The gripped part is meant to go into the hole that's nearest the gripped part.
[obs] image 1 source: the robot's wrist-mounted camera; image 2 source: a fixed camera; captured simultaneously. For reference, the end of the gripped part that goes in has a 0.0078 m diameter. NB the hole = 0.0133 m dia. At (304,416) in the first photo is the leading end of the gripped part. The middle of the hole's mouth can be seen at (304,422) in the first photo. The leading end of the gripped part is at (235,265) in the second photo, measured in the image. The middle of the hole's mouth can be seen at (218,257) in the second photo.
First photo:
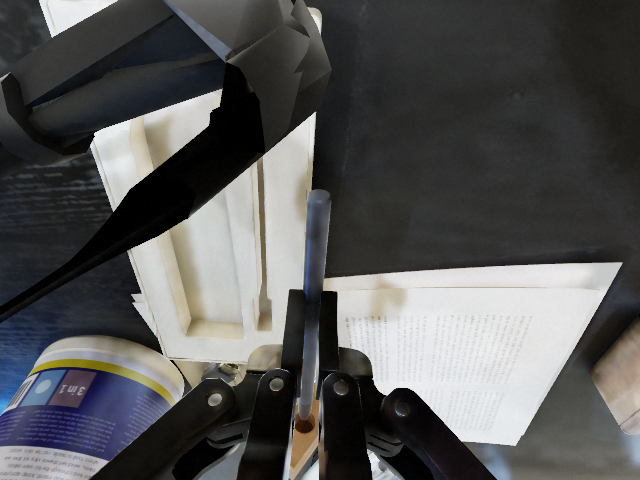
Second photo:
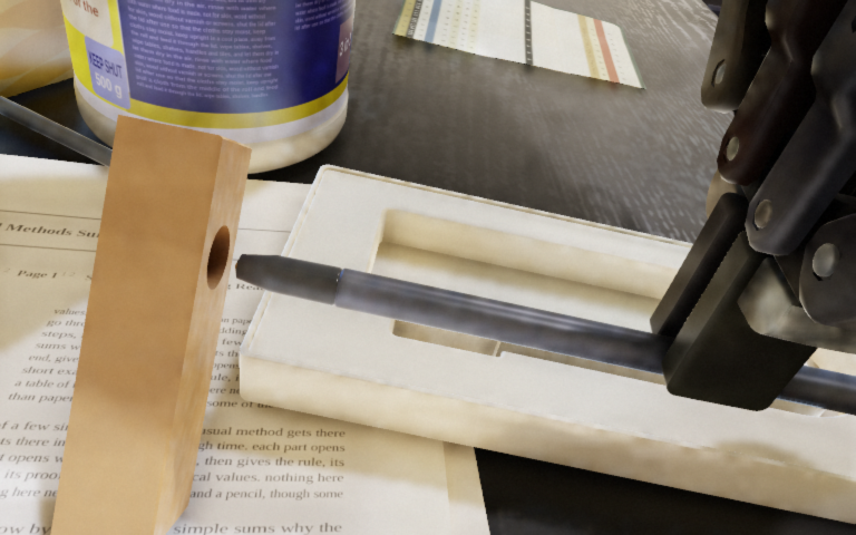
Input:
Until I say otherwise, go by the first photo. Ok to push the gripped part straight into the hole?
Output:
Yes. It's lined up and straight, so push it straight in.
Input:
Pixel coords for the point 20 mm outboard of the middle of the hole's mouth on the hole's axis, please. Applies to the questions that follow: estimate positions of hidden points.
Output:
(305,406)
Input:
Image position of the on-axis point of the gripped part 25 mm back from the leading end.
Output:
(305,395)
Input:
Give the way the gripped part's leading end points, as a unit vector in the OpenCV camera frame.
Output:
[-0.06, 0.78, 0.62]
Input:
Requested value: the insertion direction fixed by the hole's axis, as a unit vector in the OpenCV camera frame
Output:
[-0.07, 0.77, 0.64]
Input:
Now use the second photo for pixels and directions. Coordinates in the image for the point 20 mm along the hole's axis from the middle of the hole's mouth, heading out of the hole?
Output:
(316,277)
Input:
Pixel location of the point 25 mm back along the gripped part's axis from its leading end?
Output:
(355,290)
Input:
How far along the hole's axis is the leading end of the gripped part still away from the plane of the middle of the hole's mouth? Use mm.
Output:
3.2 mm
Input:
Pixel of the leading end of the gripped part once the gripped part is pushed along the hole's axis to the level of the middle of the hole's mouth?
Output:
(219,262)
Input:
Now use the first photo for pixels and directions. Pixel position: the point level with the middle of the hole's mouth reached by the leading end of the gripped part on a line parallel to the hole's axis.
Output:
(304,419)
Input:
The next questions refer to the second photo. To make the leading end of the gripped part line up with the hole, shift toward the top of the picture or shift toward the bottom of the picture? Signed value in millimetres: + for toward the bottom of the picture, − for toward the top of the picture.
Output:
-0.9
